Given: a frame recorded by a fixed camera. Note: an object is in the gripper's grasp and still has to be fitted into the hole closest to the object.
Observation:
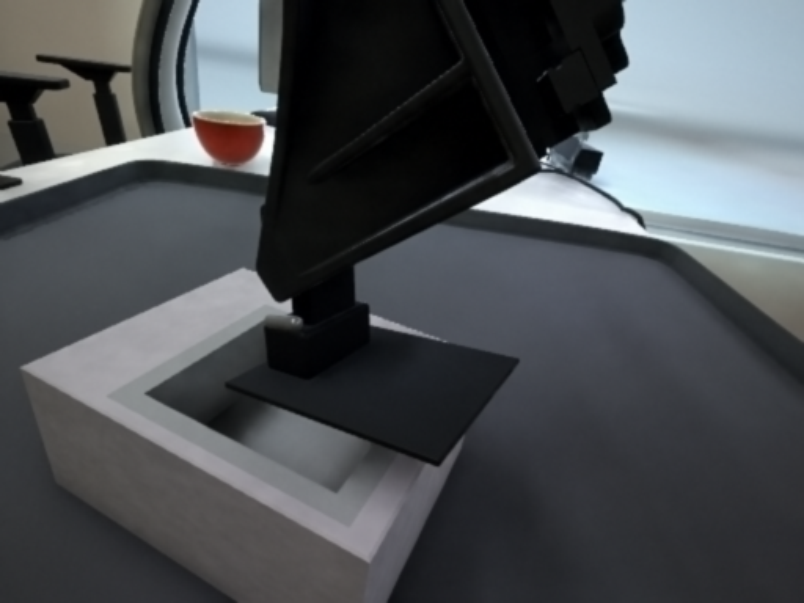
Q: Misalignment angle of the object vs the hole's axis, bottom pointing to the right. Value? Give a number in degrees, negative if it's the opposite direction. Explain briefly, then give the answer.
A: Bottom at (379, 375)
30 mm back along its center line: (377, 283)
If it were straight, that would be at (391, 290)
The difference has a component of 13.1 px to the left
At about 3.46 px/mm, that's 13.1 / 3.46 = 3.8 mm
Its upper end leans asin(3.8 / 30) = 7° that way, so its bottom points to the right
Answer: 7

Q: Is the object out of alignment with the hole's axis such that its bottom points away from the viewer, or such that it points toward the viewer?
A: Toward

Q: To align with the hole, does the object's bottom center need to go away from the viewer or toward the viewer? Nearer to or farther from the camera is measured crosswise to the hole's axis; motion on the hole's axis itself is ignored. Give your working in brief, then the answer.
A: Bottom at (379, 375), hole at (295, 384)
Gap along the axis ≈ 18.3 mm
Pushed straight in, it lands at (373, 419)
Its miss has a component of 30.1 px toward the viewer
Scale that way ≈ 1.96 px/mm
Offset = 30.1 / 1.96 = 15.4 mm
Answer: Away

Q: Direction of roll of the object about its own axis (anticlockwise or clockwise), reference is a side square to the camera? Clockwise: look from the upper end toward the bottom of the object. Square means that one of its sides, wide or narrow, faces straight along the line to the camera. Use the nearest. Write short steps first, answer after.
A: Across its bottom, its midline runs from (295, 351) to (486, 405)
Square to the camera, that would run from (264, 378) to (491, 371)
So it's rolled about 34° clockwise
Answer: Clockwise

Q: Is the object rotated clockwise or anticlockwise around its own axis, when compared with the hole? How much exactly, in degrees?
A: 6° clockwise

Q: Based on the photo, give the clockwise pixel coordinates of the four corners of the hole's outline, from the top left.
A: (143, 393), (270, 316), (423, 376), (336, 493)

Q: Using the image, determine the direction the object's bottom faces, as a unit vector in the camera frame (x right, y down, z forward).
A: [0.00, 0.95, 0.32]
